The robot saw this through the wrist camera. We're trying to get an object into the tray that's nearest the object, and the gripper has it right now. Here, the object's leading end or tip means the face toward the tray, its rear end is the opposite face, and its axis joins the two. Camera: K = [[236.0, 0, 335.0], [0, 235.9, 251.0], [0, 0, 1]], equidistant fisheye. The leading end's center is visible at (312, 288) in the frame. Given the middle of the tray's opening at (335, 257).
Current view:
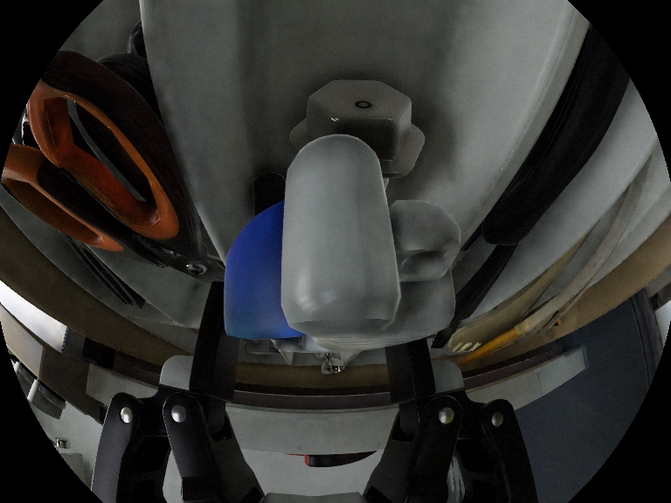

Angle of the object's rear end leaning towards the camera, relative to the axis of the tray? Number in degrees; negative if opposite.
-8.4
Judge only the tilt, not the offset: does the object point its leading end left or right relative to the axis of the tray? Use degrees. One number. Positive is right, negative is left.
1.3
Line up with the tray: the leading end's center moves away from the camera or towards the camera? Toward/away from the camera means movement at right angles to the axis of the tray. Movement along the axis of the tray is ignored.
towards
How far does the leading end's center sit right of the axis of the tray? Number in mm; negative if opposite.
-8.9
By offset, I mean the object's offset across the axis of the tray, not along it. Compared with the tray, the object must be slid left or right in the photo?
Right
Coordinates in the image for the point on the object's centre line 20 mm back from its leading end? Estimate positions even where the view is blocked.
(310, 341)
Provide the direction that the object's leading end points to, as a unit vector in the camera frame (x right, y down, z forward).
[0.00, -0.90, 0.44]
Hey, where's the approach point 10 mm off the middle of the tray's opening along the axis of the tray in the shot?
(335, 279)
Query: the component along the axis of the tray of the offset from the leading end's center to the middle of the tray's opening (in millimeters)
12.5 mm
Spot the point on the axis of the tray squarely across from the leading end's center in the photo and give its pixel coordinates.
(336, 285)
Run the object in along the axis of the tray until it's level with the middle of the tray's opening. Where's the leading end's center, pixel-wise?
(313, 261)
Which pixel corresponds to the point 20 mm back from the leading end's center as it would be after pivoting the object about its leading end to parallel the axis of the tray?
(311, 340)
